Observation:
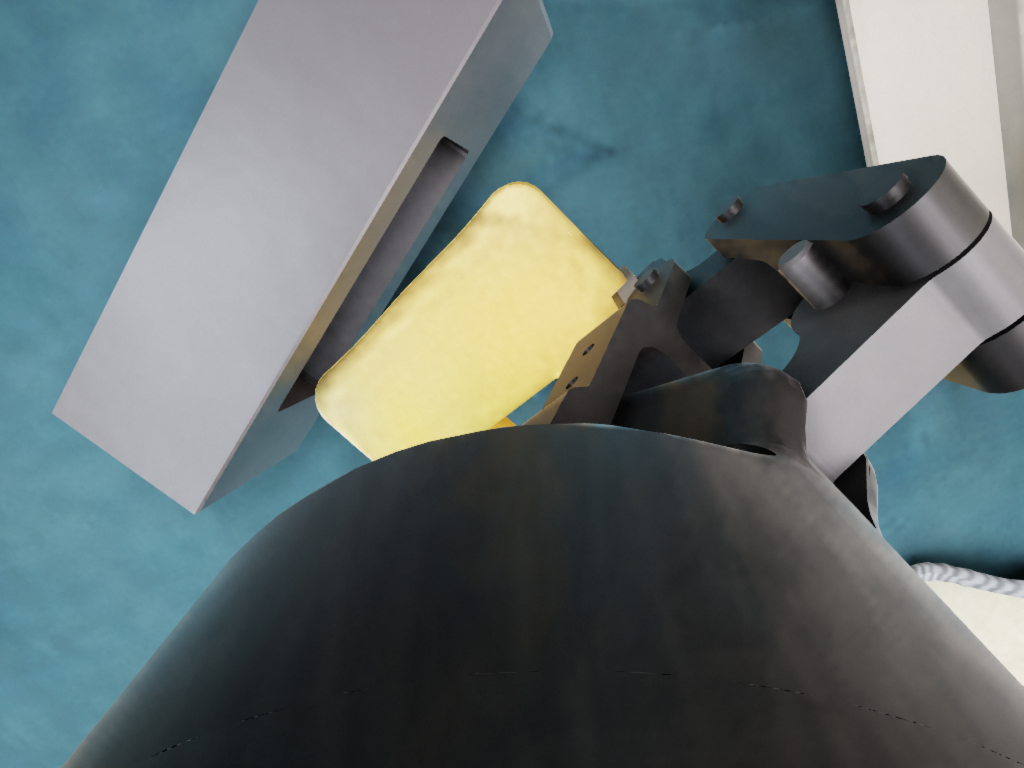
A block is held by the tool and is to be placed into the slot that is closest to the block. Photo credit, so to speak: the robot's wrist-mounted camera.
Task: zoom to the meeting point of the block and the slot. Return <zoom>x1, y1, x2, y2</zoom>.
<zoom>120, 0, 650, 530</zoom>
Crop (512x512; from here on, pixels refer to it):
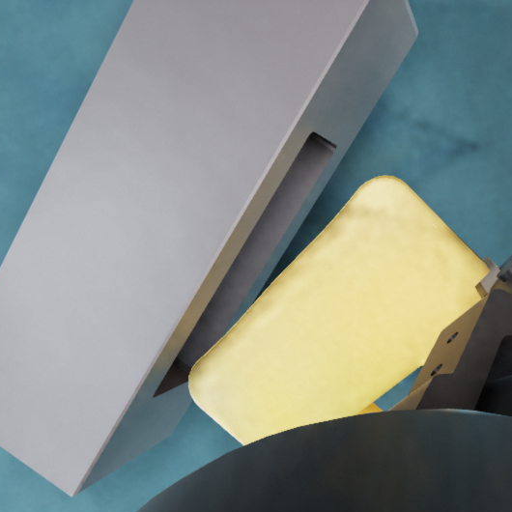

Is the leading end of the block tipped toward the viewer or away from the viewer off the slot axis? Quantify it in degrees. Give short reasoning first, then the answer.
If it were straight, the block would be seen about 78° from end-on
It's seen about 88° from end-on
Its tail end leans 88 - 78 = 10° away from the viewer, so its leading end points toward the viewer
So: 10 deg toward

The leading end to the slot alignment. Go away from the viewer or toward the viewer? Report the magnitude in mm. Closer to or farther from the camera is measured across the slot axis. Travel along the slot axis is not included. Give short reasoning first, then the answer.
Leading end at (280, 272), slot at (246, 269)
Gap along the axis ≈ 7.3 mm
Pushed straight in, it lands at (256, 255)
Its miss has a component of 0.3 px toward the viewer
Scale that way ≈ 1.07 px/mm
Offset = 0.3 / 1.07 = 0.3 mm
So: 0.3 mm away

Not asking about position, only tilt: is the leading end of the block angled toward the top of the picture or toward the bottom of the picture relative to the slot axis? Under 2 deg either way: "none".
up

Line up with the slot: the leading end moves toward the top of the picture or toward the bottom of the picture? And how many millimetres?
4.3 mm down

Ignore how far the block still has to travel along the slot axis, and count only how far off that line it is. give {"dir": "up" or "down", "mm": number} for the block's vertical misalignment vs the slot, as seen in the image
{"dir": "up", "mm": 4.3}
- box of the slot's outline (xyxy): [150, 130, 337, 399]
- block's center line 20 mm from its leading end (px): (340, 327)
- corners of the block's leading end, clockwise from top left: (369, 172), (374, 172), (210, 350), (181, 377)
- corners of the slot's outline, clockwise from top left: (311, 130), (337, 146), (195, 377), (150, 399)
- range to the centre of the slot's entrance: 17.3 cm
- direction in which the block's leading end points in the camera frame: [-0.72, -0.67, -0.17]
